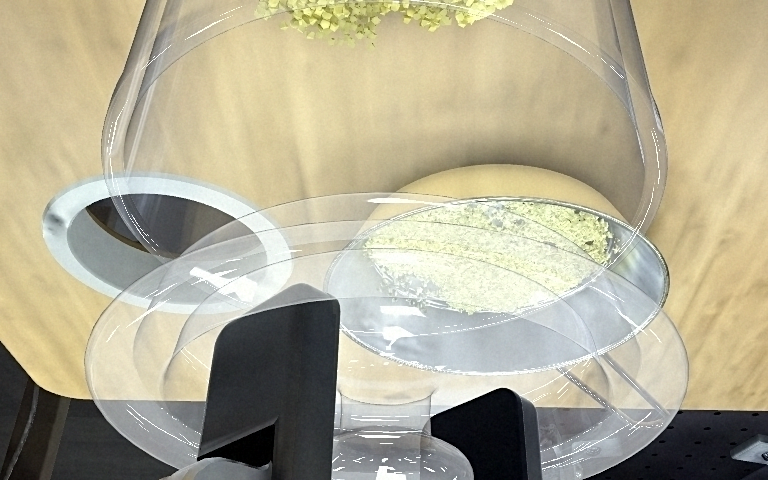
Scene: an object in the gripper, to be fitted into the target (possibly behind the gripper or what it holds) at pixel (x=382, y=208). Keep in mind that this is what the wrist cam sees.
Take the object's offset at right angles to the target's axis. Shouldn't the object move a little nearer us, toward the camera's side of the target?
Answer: Yes

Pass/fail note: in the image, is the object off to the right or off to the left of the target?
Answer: Off to the right

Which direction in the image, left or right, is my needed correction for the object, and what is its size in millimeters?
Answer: Left, 1.4 mm

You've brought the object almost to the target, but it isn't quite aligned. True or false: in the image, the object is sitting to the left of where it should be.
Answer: False
